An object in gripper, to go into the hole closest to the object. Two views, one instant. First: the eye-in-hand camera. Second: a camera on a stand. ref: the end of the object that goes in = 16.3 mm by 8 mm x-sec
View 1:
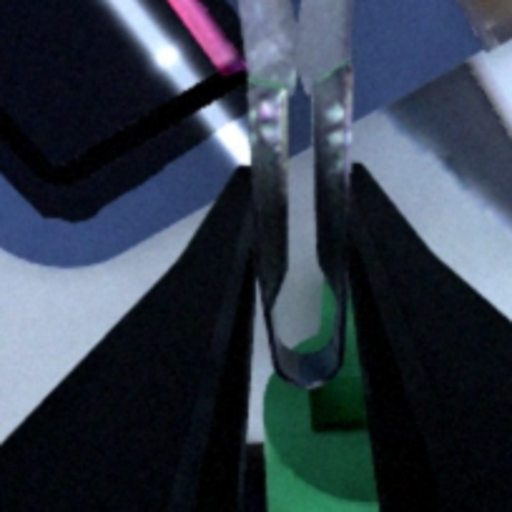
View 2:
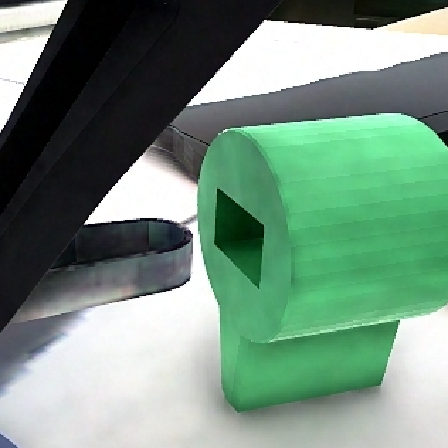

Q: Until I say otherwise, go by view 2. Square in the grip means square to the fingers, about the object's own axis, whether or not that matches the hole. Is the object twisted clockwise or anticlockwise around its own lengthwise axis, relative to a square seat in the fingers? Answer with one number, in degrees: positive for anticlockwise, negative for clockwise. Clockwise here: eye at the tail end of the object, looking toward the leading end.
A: +1
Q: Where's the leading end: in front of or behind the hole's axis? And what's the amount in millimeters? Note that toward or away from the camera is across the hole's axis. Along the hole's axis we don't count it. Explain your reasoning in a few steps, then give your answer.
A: View 2: leading end at [190, 247], hole at [237, 235]
View 1: leading end at [307, 373], hole at [356, 402]
Let g be the gap along the axis, d the offset away from view 2's camera, and s the offset downward in view 2
s ≈ 1.2 mm
In view 2 it looks 8.9 mm out along the axis: 0.91 g + 0.41 d = 8.9
In view 1 it looks -10.8 mm across the axis (right is positive): 0.81 d - 0.59 s = -10.8
Solving: g = 15.4 mm, d = -12.5 mm
Final answer: 12.5 mm in front
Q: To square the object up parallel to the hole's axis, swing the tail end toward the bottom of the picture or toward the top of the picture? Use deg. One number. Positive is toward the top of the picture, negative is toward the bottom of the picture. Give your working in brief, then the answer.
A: Leading end at [190, 247]
20 mm back along its center line: [85, 262]
If it were straight, that would be at [85, 261]
The difference has a component of 0.6 px toward the bottom of the picture
At about 5.57 px/mm, that's 0.6 / 5.57 = 0.1 mm
Its tail end leans asin(0.1 / 20) = 0° that way
Final answer: 0
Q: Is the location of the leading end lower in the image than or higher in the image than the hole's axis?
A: lower
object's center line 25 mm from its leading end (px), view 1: [306, 282]
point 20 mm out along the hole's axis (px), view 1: [357, 337]
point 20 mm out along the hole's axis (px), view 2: [146, 247]
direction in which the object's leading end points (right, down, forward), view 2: [0.97, -0.12, 0.21]
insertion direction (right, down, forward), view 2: [0.97, -0.11, 0.21]
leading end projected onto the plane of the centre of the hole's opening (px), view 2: [265, 237]
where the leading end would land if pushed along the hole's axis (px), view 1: [308, 422]
